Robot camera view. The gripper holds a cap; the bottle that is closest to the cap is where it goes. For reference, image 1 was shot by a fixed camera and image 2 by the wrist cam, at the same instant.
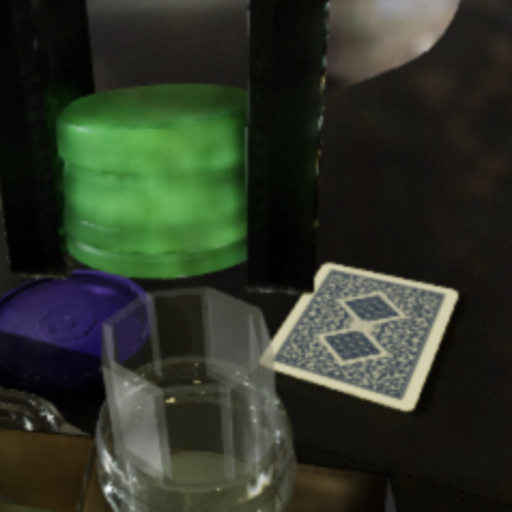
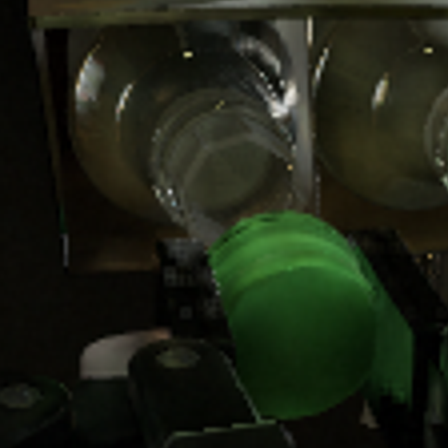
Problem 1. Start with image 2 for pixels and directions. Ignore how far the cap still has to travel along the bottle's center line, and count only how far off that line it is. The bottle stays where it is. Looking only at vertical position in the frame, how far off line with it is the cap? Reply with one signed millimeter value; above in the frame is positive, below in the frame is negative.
-12.4 mm

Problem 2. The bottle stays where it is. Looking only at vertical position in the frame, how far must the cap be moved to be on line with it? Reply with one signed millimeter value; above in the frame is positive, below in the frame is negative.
+12.4 mm

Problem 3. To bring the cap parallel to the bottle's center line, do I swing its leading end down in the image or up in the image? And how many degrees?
9° down

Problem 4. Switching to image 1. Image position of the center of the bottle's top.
(182, 336)

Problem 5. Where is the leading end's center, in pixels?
(163, 237)

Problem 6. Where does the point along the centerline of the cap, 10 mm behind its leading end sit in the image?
(160, 162)

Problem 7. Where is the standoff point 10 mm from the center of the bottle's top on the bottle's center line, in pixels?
(175, 263)

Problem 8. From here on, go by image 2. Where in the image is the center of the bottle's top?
(243, 196)

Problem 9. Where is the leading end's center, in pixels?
(275, 285)

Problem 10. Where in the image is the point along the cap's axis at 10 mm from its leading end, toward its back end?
(288, 319)

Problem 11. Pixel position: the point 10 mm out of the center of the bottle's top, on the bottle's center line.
(255, 215)

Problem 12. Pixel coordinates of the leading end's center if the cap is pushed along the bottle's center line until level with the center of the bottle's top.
(268, 273)

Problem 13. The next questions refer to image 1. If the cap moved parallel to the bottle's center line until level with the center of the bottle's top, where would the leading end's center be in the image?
(167, 273)
